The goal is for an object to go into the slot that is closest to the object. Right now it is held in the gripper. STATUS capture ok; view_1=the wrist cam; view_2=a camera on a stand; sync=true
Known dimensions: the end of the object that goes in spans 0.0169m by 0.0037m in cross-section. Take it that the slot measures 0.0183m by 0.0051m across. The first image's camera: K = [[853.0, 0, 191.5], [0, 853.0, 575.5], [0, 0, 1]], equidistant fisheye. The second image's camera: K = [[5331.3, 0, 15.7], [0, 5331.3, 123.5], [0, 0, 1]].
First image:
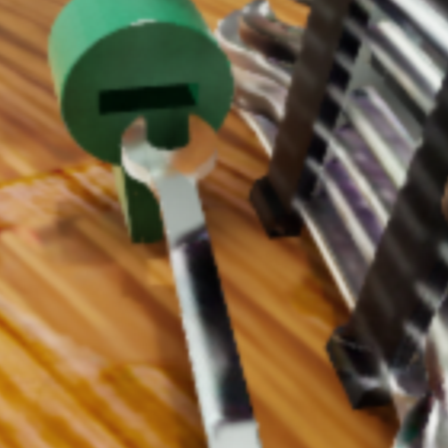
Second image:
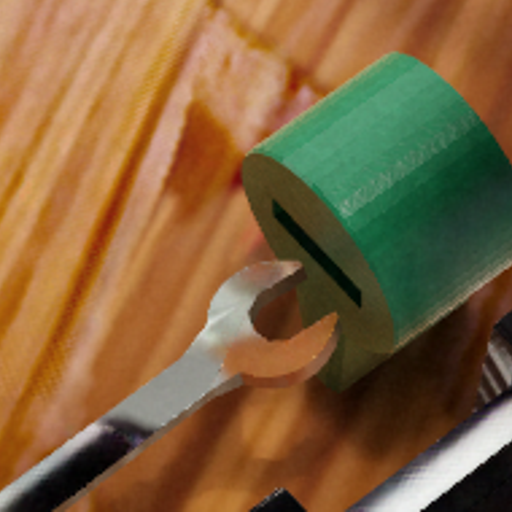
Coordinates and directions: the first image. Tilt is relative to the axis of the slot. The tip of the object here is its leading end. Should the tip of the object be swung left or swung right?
It should be swung left.

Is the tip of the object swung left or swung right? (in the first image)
It's swung right.

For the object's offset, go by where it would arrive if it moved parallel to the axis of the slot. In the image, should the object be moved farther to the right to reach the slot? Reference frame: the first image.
No

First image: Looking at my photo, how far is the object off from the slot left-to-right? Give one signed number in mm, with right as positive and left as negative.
+1.0 mm

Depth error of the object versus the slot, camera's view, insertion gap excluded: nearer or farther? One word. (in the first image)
farther

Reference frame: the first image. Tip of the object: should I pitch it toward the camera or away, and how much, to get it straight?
Away, 7°

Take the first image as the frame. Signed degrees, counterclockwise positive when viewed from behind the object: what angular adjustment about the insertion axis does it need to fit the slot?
-3

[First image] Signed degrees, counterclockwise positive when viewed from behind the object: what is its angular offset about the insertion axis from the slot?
+3
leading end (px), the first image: (164, 121)
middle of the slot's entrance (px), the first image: (148, 98)
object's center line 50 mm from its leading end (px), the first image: (208, 331)
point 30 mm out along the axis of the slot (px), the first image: (184, 187)
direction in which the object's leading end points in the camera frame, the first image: [-0.15, -0.93, 0.34]
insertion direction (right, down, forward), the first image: [-0.22, -0.86, 0.47]
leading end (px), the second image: (321, 290)
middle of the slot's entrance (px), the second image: (317, 253)
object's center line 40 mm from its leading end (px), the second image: (75, 470)
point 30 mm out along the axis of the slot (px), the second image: (136, 383)
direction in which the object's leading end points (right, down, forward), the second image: [0.81, -0.58, 0.11]
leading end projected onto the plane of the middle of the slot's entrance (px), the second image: (330, 284)
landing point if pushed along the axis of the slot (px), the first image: (162, 118)

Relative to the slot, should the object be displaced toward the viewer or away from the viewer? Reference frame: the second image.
Toward the viewer

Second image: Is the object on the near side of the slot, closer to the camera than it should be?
No

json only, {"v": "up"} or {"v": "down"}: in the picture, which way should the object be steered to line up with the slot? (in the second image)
{"v": "up"}

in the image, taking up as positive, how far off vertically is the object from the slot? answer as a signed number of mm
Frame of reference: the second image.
-4.3 mm
